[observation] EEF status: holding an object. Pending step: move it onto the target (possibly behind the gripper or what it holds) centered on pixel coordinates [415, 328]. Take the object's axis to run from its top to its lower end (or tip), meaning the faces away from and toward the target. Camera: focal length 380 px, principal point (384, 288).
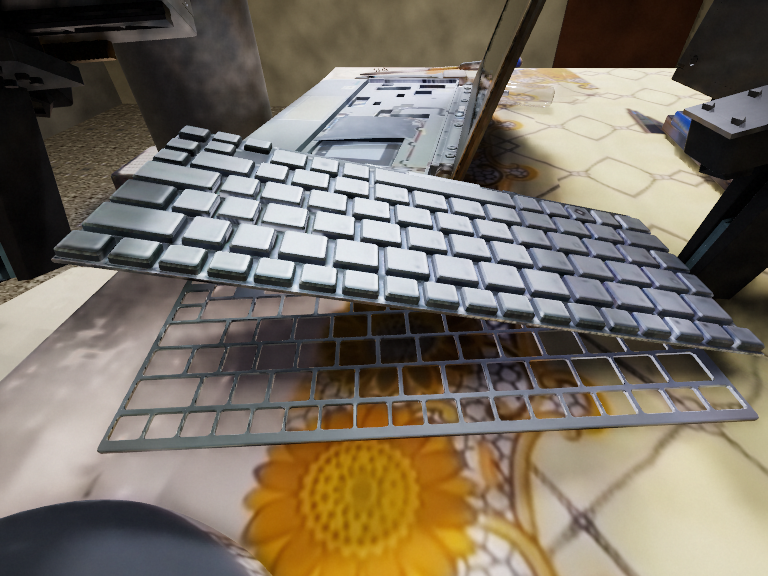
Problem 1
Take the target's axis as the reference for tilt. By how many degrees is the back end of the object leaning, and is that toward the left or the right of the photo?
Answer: 14°, toward the right.
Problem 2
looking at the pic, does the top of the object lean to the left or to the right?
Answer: right
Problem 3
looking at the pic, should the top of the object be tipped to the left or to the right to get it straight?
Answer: left
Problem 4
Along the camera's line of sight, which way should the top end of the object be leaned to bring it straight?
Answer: Toward the camera
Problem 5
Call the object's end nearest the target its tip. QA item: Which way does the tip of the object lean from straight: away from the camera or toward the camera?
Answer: The tip leans 2° toward the camera.
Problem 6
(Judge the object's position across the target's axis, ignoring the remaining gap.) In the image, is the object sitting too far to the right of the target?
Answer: Yes
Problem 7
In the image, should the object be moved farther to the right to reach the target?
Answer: No
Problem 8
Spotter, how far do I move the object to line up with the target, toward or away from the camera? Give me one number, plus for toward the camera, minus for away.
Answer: +20 mm
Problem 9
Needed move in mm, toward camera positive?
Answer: 20 mm
